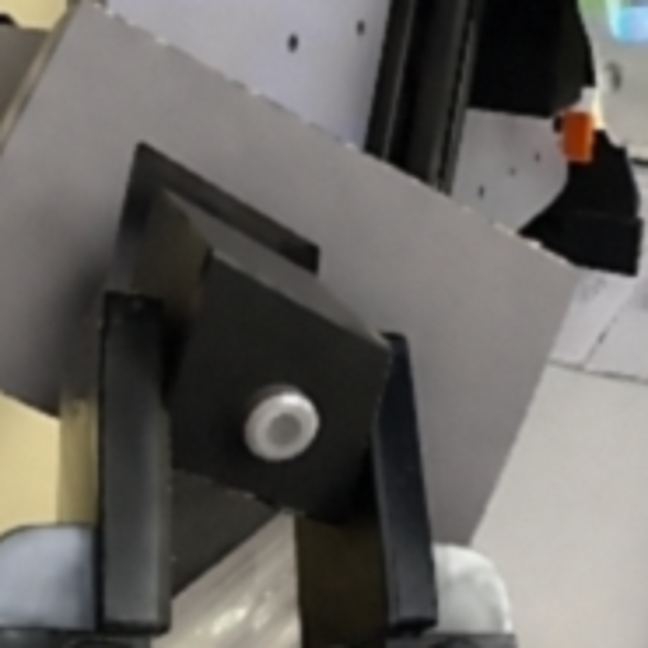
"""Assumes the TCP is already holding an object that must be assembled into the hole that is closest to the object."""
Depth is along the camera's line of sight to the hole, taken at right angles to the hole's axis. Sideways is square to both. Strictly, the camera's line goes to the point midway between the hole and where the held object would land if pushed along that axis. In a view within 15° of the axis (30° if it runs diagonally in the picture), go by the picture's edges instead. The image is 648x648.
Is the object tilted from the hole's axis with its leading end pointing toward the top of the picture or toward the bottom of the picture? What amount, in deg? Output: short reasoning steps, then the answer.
Leading end at (219, 318)
20 mm back along its center line: (268, 384)
If it were straight, that would be at (272, 336)
The difference has a component of 47.5 px toward the bottom of the picture
At about 8.94 px/mm, that's 47.5 / 8.94 = 5.3 mm
Its tail end leans asin(5.3 / 20) = 15° that way, so its leading end points toward the top of the picture
Answer: Up, 15°
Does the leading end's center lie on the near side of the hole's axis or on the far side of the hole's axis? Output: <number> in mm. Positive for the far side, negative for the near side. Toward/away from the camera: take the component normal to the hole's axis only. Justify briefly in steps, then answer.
Leading end at (219, 318), hole at (215, 301)
Gap along the axis ≈ 6.4 mm
Pushed straight in, it lands at (205, 313)
Its miss has a component of 5.9 px to the near side
Scale that way ≈ 7.12 px/mm
Offset = 5.9 / 7.12 = 0.8 mm
Answer: -0.8
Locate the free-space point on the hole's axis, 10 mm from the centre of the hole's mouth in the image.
(238, 307)
